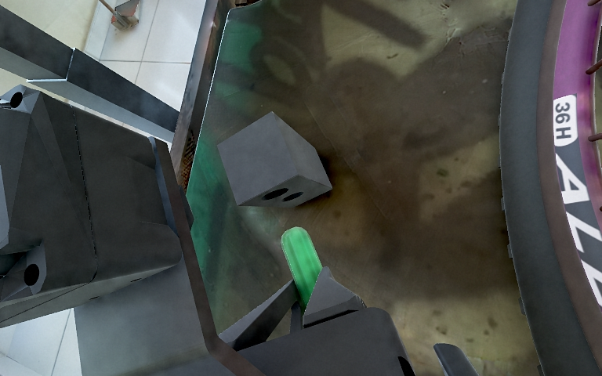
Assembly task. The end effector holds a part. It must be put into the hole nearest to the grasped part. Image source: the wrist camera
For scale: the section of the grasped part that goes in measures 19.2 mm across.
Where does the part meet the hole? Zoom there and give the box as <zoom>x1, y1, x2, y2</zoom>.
<zoom>220, 170, 350, 300</zoom>
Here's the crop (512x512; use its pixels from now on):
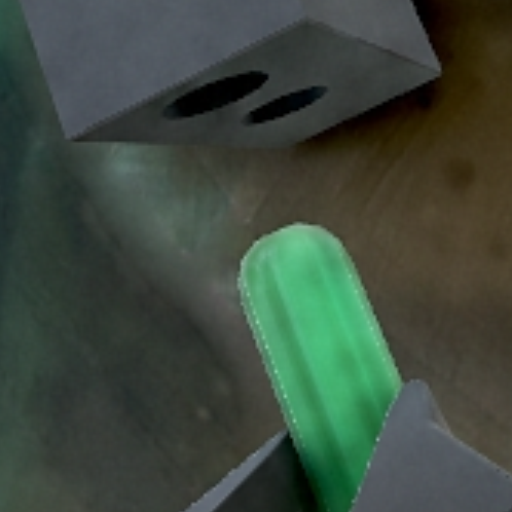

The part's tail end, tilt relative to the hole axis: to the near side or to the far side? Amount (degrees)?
2° to the near side

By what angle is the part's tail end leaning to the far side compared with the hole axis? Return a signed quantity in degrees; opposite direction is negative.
-2

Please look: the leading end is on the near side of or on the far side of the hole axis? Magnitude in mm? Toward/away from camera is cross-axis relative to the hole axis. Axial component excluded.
Can't tell exactly from this view: somewhere between 8.0 mm to the near side and 2.0 mm to the far side. I'd look again from closer, or from another side.

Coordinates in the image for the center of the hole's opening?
(215, 96)

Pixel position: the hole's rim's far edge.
(220, 107)

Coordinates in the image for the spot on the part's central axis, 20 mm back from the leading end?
(322, 345)

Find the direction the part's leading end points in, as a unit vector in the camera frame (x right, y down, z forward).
[-0.38, -0.89, 0.25]

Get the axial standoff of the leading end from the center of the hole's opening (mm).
27.2

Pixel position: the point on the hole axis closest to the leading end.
(269, 237)

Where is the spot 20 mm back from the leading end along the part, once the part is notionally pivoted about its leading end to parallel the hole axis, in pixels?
(321, 345)

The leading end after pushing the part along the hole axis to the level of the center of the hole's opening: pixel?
(221, 85)
